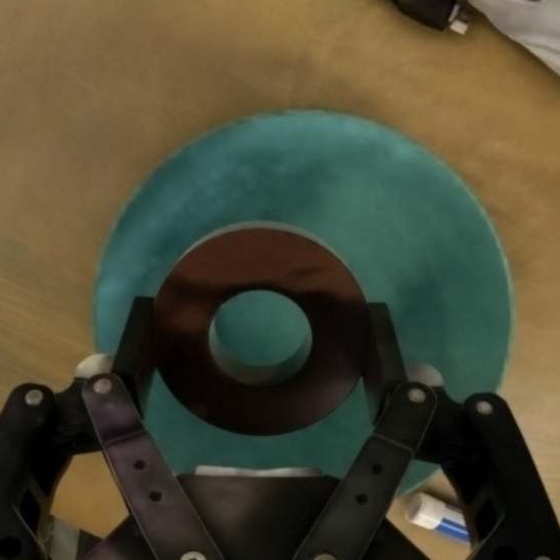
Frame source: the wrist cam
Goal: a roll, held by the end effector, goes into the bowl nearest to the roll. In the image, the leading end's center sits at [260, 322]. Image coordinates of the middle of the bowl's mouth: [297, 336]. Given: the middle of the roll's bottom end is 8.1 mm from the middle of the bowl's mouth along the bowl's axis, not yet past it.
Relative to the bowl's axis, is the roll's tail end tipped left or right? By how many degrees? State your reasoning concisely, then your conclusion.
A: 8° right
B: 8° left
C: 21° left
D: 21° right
Leading end at [260, 322]
10 mm back along its center line: [260, 331]
If it were straight, that would be at [257, 329]
The difference has a component of 4.1 px right
At about 2.9 px/mm, that's 4.1 / 2.9 = 1.4 mm
Its tail end leans asin(1.4 / 10) = 8° that way, so its leading end points left
Answer: A

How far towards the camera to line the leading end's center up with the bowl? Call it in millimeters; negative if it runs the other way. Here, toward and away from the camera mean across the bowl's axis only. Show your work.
Leading end at [260, 322], bowl at [297, 336]
Gap along the axis ≈ 8.1 mm
Pushed straight in, it lands at [263, 316]
Its miss has a component of 6.7 px closer to the camera
Scale that way ≈ 2.52 px/mm
Offset = 6.7 / 2.52 = 2.7 mm
Answer: -2.7

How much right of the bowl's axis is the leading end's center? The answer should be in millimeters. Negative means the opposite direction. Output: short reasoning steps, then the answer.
Leading end at [260, 322], bowl at [297, 336]
Gap along the axis ≈ 8.1 mm
Pushed straight in, it lands at [263, 316]
Its miss has a component of 38.9 px left
Scale that way ≈ 2.63 px/mm
Offset = 38.9 / 2.63 = 14.8 mm
Answer: -14.8
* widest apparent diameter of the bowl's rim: 413 px
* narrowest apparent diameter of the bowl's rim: 399 px
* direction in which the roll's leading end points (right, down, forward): [-0.01, -0.18, 0.98]
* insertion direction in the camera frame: [0.12, -0.10, 0.99]
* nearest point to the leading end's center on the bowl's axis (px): [296, 343]
